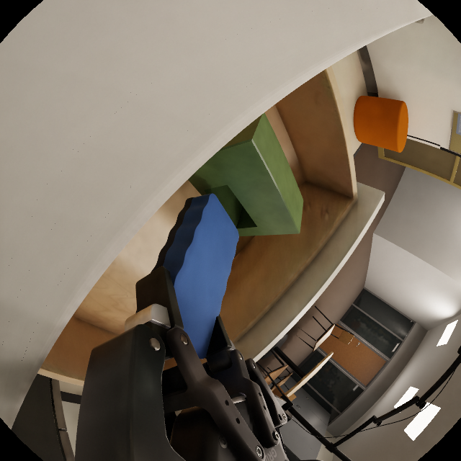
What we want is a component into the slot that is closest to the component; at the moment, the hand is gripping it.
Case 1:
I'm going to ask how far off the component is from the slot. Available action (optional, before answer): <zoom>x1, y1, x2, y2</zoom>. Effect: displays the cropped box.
<zoom>110, 170, 300, 360</zoom>
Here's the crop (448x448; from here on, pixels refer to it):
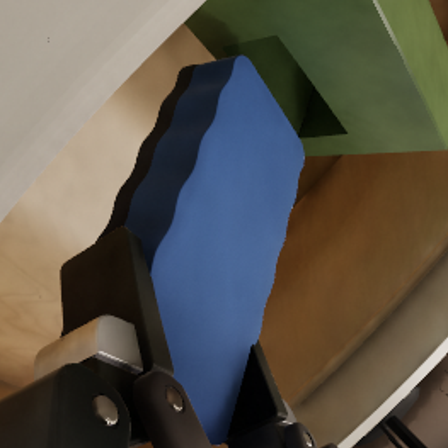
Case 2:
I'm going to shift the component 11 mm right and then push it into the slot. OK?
Not yet. Tilt the component's tail end 8 degrees to the far side, pivoting on its leading end. Twist it 4 degrees counterclockwise, as seen from its tail end. Then make that move, and push it straight in.
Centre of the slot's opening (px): [288, 93]
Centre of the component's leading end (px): [250, 107]
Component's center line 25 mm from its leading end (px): [229, 165]
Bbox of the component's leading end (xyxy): [189, 50, 305, 151]
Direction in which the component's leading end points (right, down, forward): [0.23, -0.77, 0.59]
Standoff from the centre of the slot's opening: 11 mm
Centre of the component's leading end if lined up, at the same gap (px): [280, 117]
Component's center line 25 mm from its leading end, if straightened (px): [225, 169]
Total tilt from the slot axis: 8 degrees
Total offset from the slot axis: 11 mm
